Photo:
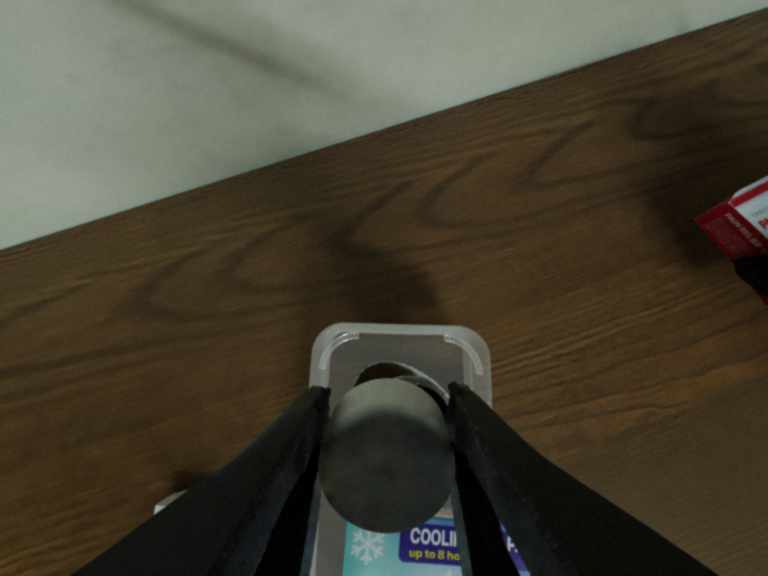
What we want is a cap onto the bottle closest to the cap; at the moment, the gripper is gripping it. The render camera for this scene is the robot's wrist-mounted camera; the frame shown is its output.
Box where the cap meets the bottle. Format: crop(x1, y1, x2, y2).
crop(270, 320, 510, 560)
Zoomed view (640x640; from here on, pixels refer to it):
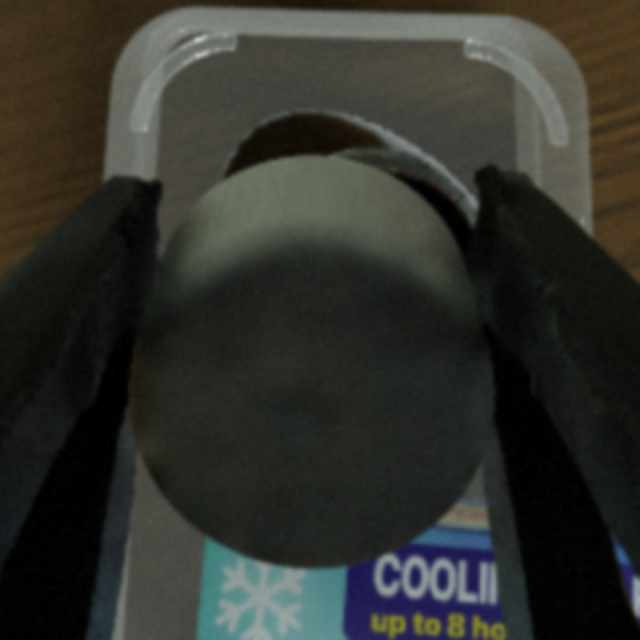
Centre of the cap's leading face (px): (312, 307)
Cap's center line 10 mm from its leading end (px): (311, 368)
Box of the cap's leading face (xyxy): [154, 154, 471, 453]
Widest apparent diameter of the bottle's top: 228 px
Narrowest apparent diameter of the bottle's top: 213 px
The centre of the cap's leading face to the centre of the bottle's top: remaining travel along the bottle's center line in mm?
Unclear when looking along the axis: roughly 18 to 31 mm. A look from the side would settle it.
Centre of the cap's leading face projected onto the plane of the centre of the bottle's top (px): (313, 277)
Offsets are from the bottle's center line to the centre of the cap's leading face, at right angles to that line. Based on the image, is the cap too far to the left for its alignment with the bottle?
Yes
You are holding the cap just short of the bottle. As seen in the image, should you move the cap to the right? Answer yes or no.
Yes
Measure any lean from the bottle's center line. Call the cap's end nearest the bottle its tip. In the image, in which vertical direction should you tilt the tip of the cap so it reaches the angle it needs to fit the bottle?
Down
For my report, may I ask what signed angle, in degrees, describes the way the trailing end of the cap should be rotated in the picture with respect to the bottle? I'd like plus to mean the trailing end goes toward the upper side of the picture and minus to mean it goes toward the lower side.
+20°
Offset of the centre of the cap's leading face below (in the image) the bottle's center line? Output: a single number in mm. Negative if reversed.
-0.3
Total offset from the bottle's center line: 7.9 mm
